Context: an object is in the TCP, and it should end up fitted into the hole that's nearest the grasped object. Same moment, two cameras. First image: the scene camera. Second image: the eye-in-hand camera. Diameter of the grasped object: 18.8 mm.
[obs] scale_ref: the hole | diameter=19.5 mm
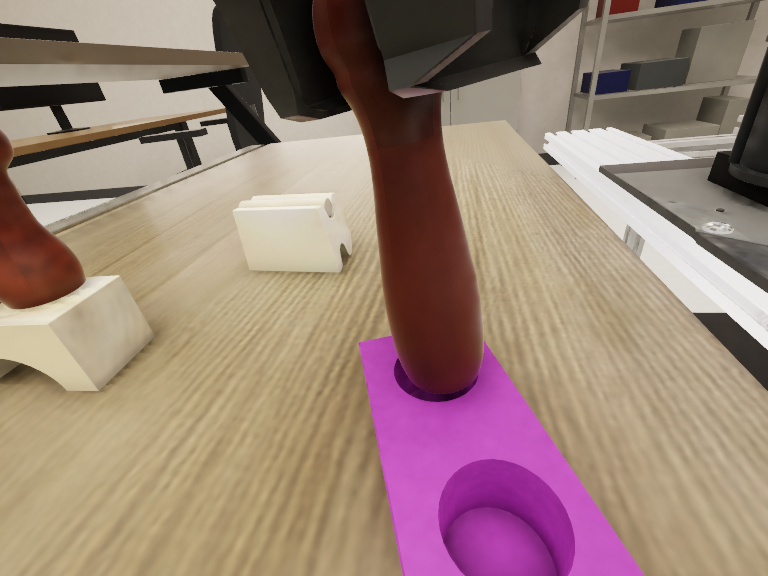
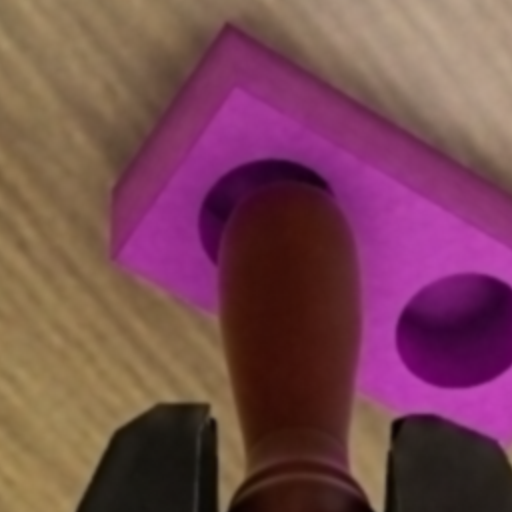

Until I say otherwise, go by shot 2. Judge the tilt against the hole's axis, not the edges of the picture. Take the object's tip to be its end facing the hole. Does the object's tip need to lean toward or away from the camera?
It needs to lean away from the camera.
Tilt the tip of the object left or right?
Left
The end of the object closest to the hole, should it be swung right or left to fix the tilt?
It should be swung left.
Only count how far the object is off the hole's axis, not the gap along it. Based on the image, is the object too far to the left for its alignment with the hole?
No
